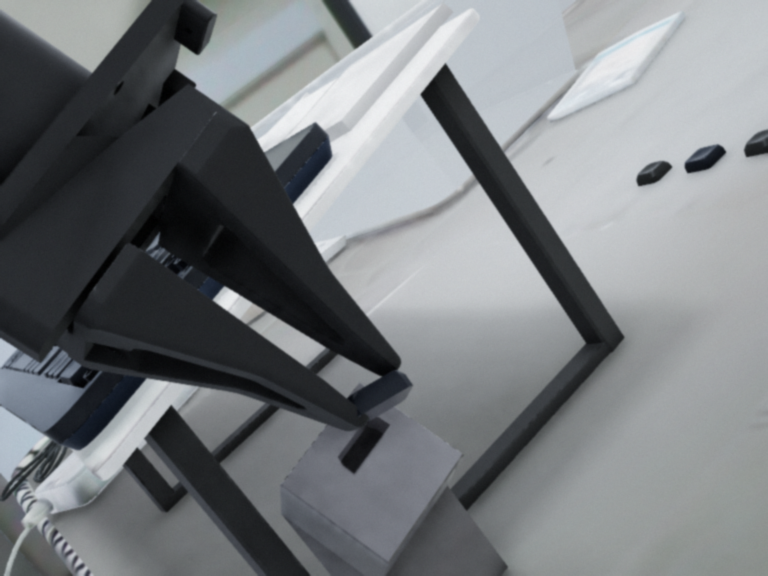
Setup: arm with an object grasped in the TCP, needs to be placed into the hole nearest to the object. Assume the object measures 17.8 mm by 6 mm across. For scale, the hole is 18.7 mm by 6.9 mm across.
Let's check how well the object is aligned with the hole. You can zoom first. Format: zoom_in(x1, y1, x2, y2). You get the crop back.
zoom_in(260, 360, 430, 530)
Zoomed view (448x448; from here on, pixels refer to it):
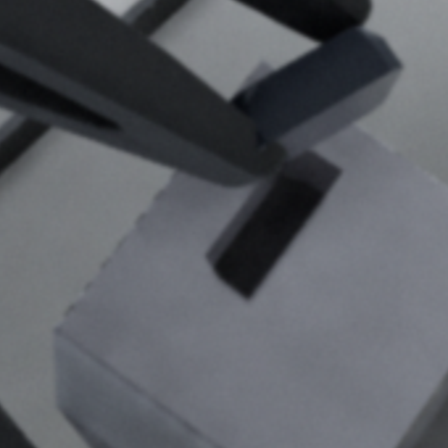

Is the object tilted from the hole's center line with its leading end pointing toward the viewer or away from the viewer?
away

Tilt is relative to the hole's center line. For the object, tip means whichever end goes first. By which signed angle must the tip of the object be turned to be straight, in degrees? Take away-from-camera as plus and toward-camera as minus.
-6°

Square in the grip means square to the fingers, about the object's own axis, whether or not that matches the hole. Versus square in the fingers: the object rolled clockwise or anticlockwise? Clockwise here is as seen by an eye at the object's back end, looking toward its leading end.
clockwise

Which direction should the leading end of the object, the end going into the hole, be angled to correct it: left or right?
right

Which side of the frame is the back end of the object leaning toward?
Right

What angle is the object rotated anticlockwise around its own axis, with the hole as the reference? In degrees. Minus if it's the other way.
-23

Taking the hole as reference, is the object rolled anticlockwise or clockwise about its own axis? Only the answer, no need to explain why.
clockwise

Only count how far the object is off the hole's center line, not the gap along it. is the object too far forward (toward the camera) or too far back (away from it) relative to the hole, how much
too far back, 1.8 mm

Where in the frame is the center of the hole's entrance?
[271, 217]

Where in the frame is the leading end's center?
[295, 124]

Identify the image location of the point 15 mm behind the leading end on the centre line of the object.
[310, 89]

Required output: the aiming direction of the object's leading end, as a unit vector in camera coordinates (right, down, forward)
[-0.11, 0.34, 0.93]

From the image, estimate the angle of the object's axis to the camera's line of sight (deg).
14°

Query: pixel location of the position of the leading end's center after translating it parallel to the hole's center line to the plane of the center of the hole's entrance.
[277, 202]

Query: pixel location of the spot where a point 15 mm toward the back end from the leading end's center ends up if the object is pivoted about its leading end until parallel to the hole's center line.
[306, 73]

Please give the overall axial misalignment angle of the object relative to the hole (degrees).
6°
